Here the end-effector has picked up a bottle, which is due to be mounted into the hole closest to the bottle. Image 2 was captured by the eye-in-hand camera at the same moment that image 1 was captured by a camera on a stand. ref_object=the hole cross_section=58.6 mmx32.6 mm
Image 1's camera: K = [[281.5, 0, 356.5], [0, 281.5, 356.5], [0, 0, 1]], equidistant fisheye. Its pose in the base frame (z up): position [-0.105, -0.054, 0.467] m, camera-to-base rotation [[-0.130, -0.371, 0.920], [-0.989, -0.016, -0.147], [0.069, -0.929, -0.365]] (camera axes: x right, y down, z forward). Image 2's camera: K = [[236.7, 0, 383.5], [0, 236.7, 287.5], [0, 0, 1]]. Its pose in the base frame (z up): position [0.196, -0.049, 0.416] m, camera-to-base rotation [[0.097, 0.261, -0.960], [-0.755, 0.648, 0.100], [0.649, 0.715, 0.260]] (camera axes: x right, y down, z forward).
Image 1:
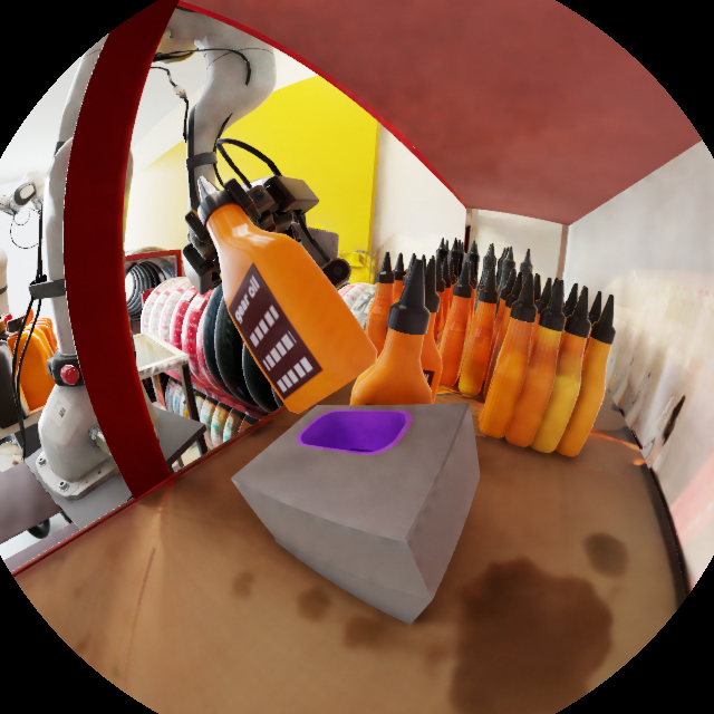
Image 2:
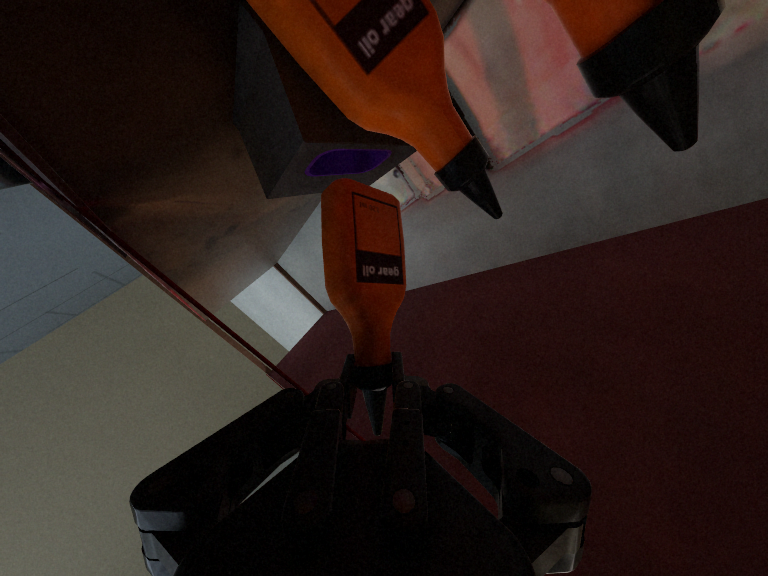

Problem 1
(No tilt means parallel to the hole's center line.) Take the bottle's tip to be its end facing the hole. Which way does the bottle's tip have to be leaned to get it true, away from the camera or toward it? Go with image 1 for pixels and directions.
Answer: Away
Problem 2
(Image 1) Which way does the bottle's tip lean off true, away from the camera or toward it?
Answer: Toward
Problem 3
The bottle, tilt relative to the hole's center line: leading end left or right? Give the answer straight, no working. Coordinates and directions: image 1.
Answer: Right
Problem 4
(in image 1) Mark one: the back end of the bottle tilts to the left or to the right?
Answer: left
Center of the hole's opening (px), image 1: (350,428)
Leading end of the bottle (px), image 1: (334,389)
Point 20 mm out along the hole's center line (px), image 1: (336,395)
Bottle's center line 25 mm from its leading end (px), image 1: (305,347)
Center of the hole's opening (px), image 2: (350,163)
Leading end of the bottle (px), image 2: (362,195)
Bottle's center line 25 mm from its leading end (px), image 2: (364,229)
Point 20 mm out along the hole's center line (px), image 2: (360,191)
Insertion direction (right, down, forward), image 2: [-0.33, -0.93, -0.15]
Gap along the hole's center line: 2.32 cm
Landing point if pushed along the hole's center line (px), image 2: (350,163)
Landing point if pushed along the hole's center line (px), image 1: (350,428)
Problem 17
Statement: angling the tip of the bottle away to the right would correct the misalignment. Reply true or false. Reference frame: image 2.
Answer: false
